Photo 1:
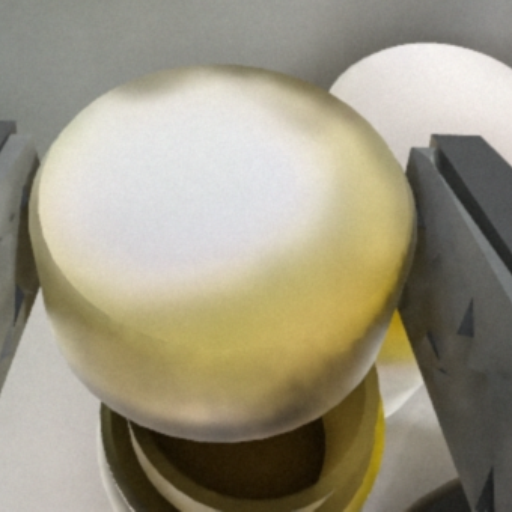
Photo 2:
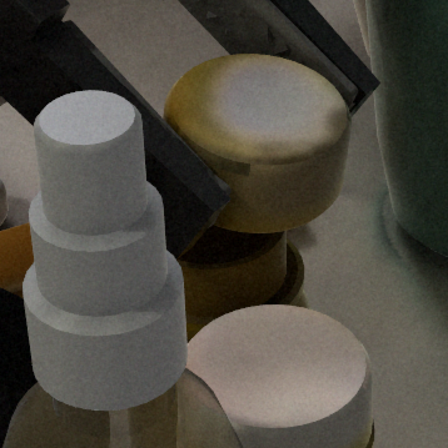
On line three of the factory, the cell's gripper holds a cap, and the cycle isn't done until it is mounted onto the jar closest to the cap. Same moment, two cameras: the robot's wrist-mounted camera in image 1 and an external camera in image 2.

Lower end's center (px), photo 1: (216, 282)
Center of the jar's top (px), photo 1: (250, 377)
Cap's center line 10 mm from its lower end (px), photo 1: (220, 217)
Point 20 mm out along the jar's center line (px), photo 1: (272, 299)
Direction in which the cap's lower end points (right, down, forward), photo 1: [-0.01, 0.64, 0.76]
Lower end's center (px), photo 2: (250, 173)
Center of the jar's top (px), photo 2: (211, 221)
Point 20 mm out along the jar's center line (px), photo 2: (207, 127)
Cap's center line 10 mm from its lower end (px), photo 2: (256, 127)
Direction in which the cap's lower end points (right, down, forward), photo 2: [-0.06, 0.70, 0.71]
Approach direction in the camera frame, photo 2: [0.06, 0.76, 0.65]
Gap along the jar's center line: 10.5 mm
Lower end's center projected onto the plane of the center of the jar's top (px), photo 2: (251, 221)
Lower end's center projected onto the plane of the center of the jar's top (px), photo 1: (211, 324)
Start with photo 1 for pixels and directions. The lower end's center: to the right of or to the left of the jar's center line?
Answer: Left
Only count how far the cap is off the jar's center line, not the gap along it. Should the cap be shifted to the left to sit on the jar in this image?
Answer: No
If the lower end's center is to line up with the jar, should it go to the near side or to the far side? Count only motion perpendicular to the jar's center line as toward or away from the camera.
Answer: Near side
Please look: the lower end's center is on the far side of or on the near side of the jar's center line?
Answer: Far side
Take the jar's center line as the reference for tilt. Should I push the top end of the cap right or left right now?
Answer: Right
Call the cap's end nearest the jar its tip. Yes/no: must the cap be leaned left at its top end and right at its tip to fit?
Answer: no
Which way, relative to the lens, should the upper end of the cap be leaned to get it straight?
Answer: Toward the lens
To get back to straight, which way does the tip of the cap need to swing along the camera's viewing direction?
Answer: Away from the camera
